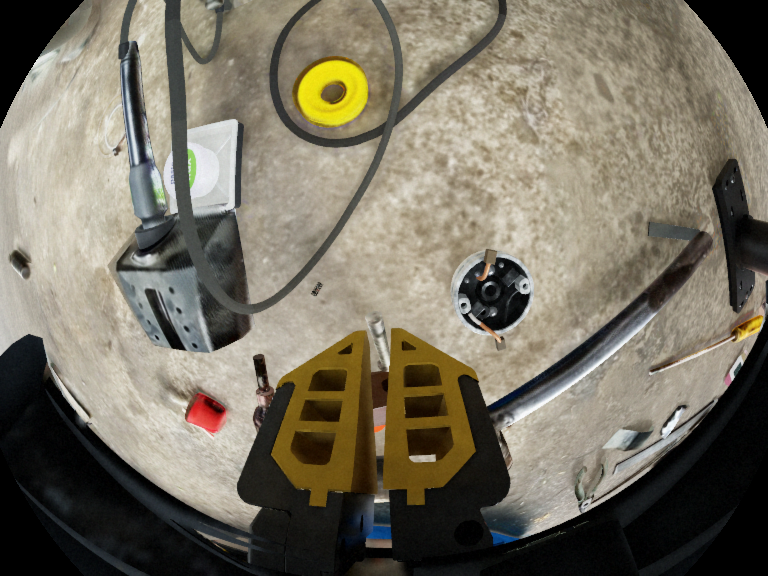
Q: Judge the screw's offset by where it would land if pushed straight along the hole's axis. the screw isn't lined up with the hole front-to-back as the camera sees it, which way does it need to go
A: back, away from the camera
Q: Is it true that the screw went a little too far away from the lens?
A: No
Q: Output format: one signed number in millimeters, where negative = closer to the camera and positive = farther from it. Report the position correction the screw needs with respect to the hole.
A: 2.1
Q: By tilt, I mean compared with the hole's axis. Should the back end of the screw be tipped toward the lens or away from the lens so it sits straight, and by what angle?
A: Away from the lens, 15°
